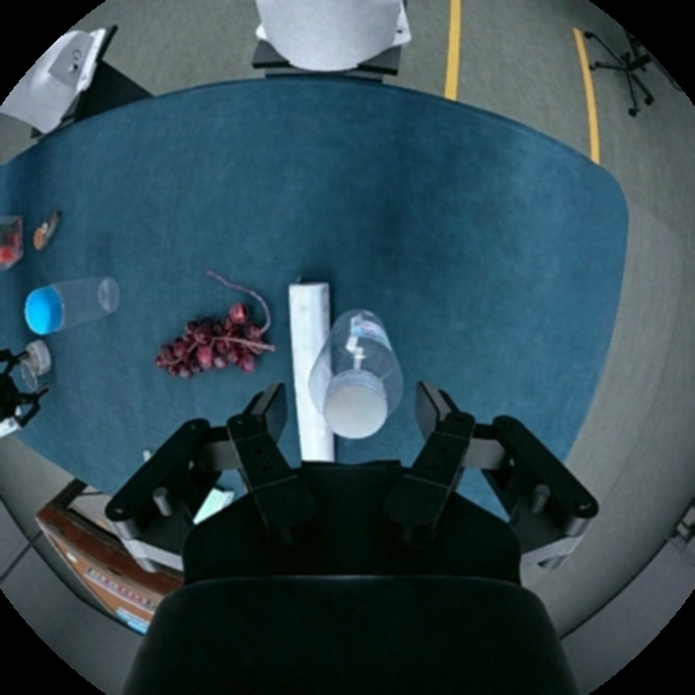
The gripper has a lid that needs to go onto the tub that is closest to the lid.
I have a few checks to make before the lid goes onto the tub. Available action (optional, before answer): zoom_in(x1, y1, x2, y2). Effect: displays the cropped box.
zoom_in(0, 300, 140, 440)
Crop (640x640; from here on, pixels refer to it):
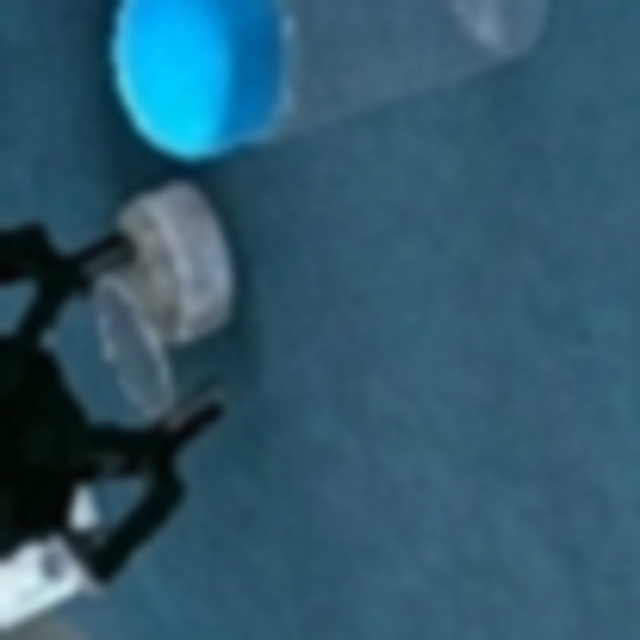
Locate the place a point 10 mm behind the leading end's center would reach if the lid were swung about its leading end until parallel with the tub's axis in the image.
(133, 345)
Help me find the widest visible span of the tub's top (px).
136 px
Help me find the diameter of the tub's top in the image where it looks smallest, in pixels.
48 px
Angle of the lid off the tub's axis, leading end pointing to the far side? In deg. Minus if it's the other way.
-2
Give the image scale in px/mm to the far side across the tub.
0.9
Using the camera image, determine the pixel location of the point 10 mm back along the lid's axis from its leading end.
(134, 348)
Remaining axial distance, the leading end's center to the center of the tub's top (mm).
Hard to tell at this size: about 0 to 23 mm. A closer look would settle it.
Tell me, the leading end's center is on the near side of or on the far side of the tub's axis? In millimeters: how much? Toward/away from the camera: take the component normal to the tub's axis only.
Unclear from this view: somewhere between 24.0 mm to the near side and 4.0 mm to the far side. A closer look or another angle would help.
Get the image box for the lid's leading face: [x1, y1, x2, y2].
[114, 264, 191, 407]
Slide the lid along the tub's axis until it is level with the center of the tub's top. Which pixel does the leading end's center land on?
(162, 331)
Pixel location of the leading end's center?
(151, 337)
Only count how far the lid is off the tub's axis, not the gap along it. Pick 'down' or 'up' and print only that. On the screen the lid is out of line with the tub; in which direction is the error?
down
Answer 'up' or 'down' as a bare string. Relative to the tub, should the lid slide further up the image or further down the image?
up
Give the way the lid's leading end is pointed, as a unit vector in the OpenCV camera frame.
[0.03, -0.38, 0.92]
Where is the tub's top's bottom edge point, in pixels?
(165, 343)
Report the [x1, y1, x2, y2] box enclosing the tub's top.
[114, 210, 174, 343]
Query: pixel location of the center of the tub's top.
(143, 278)
